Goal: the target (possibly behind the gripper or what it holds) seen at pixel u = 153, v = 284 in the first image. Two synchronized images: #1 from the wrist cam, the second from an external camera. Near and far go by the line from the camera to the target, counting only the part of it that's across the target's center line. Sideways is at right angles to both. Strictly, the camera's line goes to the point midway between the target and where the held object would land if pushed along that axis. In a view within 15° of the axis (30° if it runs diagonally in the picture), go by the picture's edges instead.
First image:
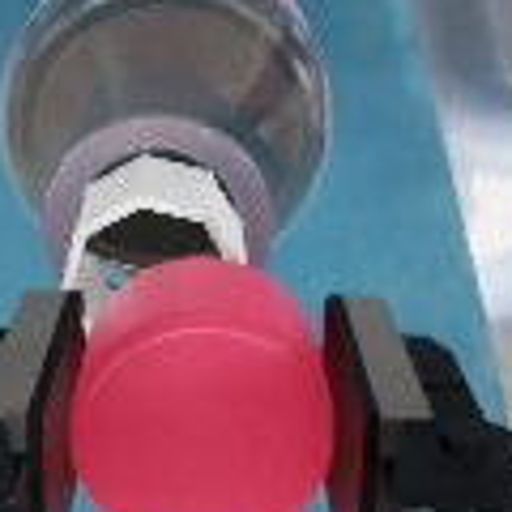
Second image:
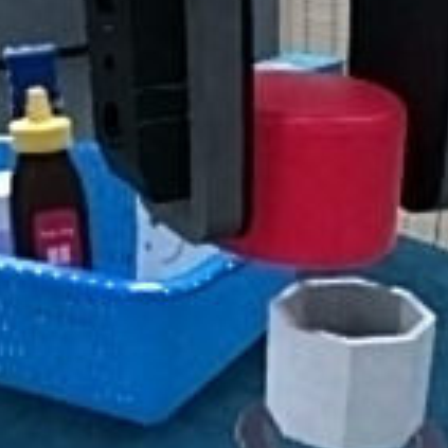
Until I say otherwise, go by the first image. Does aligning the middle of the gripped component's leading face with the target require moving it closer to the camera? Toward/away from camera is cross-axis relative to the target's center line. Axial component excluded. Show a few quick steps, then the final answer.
The first image: leading end at x=202, y=370, target at x=153, y=284
The second image: leading end at x=292, y=225, target at x=352, y=308
Let g be the gap along the axis, d the offset away from the first image's camera, and s the offset to the right in the first image
s ≈ 6.7 mm
In the first image it looks 10.4 mm out along the axis: 0.4 g + 0.92 d - 0.04 s = 10.4
In the second image it looks 11.3 mm out along the axis: 0.92 g + 0.31 d - 0.22 s = 11.3
Solving: g = 11.7 mm, d = 6.5 mm
Final answer: Yes
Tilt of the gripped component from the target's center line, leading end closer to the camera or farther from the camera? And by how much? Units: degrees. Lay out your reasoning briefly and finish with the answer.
If it were straight, the gripped component would be seen about 27° from end-on
It's seen about 23° from end-on
Its back end leans 27 - 23 = 4° closer to the camera, so its leading end points farther from the camera
Final answer: 4° farther
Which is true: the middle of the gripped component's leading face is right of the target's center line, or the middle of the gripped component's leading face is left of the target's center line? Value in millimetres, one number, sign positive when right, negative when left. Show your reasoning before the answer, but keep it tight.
Leading end at x=202, y=370, target at x=153, y=284
Gap along the axis ≈ 11.6 mm
Pushed straight on, it lands at x=201, y=330
Its miss has a component of 50.3 px right
Scale that way ≈ 7.48 px/mm
Offset = 50.3 / 7.48 = 6.7 mm
Final answer: 6.7
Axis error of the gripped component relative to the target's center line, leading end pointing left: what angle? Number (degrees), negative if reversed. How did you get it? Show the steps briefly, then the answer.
Leading end at x=202, y=370
20 mm back along its center line: x=202, y=440
If it were straight, that would be at x=202, y=451
The difference has a component of 0.6 px left
At about 8.92 px/mm, that's 0.6 / 8.92 = 0.1 mm
Its back end leans asin(0.1 / 20) = 0° that way
Final answer: 0
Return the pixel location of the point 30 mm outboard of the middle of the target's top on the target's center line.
x=144, y=390
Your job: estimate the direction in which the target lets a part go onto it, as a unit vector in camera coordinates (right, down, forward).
[-0.02, -0.36, 0.93]
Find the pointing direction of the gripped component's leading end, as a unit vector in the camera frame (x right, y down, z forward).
[-0.02, -0.29, 0.96]
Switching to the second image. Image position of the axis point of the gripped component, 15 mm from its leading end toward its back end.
x=296, y=125
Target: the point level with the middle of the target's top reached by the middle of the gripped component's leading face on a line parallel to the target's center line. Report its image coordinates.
x=291, y=298
